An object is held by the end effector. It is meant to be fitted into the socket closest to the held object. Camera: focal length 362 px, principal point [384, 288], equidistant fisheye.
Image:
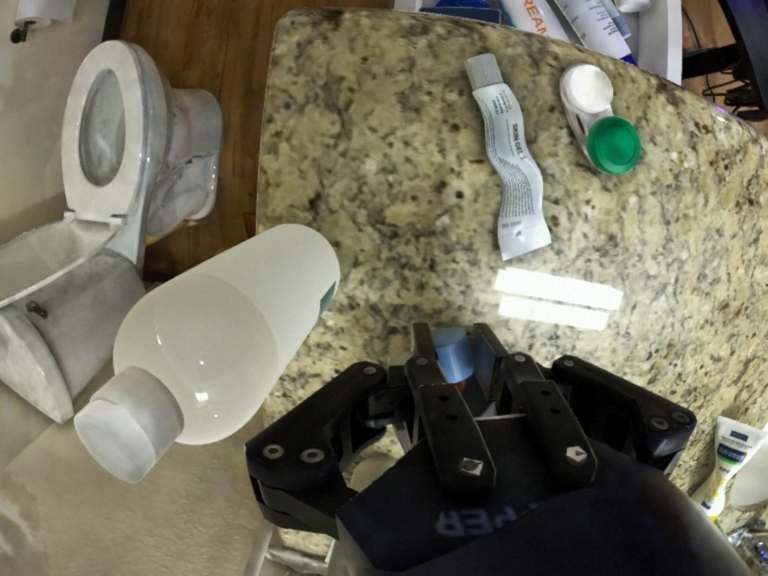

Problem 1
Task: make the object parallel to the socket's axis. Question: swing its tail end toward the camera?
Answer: Yes
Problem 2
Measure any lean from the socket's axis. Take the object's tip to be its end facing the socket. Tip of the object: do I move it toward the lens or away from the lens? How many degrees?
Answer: Away from the lens, 3°
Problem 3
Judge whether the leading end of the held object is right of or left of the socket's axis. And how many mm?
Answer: Right, 7 mm
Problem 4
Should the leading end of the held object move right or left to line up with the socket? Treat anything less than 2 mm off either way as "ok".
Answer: Left
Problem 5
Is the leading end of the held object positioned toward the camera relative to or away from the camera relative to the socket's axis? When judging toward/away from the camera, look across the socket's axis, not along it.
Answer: Toward
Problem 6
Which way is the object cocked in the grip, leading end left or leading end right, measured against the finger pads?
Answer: Right
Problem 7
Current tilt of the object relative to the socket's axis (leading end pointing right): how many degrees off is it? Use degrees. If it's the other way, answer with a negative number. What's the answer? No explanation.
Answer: 0
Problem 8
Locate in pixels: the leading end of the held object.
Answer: [454, 371]
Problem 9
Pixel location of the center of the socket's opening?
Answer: [443, 386]
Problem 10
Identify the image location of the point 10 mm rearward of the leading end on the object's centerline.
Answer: [449, 354]
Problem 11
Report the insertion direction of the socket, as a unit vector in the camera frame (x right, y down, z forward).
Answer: [0.29, 0.91, 0.30]
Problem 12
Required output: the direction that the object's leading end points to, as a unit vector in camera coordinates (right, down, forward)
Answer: [0.29, 0.92, 0.24]
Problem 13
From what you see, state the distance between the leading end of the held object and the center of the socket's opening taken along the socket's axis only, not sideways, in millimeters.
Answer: 9 mm
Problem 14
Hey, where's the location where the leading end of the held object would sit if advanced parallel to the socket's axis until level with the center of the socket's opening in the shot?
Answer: [457, 386]
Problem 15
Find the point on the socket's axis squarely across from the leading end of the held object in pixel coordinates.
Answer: [439, 372]
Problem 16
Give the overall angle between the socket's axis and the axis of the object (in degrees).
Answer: 3°
